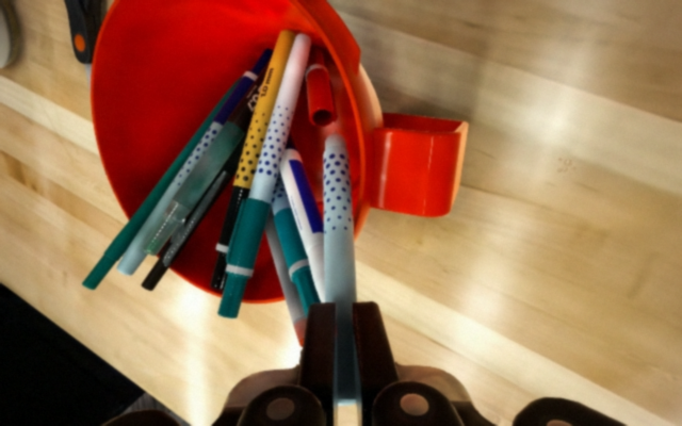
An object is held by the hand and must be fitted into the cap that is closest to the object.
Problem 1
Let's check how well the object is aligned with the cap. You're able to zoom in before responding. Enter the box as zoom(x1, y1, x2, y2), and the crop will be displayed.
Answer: zoom(280, 50, 440, 210)
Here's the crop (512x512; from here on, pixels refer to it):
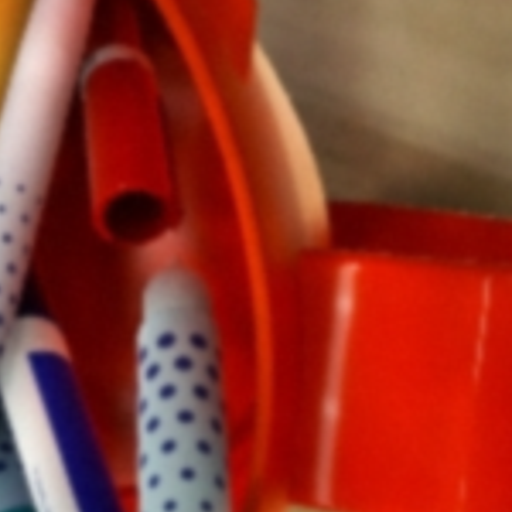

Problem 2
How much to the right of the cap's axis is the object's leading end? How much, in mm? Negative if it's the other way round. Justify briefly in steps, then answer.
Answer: Leading end at x=176, y=254, cap at x=135, y=217
Gap along the axis ≈ 15.1 mm
Pushed straight in, it lands at x=165, y=180
Its miss has a component of 34.1 px to the right
Scale that way ≈ 7.16 px/mm
Offset = 34.1 / 7.16 = 4.8 mm
Answer: 4.8

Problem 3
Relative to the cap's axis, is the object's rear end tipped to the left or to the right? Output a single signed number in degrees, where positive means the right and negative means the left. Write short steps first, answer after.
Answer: Leading end at x=176, y=254
30 mm back along its center line: x=182, y=430
If it were straight, that would be at x=202, y=430
The difference has a component of 20.0 px to the left
At about 8.72 px/mm, that's 20.0 / 8.72 = 2.3 mm
Its rear end leans asin(2.3 / 30) = 4° that way, so its leading end points to the right
Answer: -4

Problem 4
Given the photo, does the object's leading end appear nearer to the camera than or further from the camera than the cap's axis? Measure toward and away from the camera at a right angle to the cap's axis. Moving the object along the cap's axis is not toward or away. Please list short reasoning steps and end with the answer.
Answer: Leading end at x=176, y=254, cap at x=135, y=217
Gap along the axis ≈ 15.1 mm
Pushed straight in, it lands at x=165, y=180
Its miss has a component of 32.6 px nearer to the camera
Scale that way ≈ 5.8 px/mm
Offset = 32.6 / 5.8 = 5.6 mm
Answer: nearer

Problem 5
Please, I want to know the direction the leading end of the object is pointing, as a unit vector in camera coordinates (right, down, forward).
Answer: [-0.03, -0.81, 0.59]

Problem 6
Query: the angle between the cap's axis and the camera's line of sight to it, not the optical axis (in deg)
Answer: 40°

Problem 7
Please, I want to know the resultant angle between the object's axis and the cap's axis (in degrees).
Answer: 4°
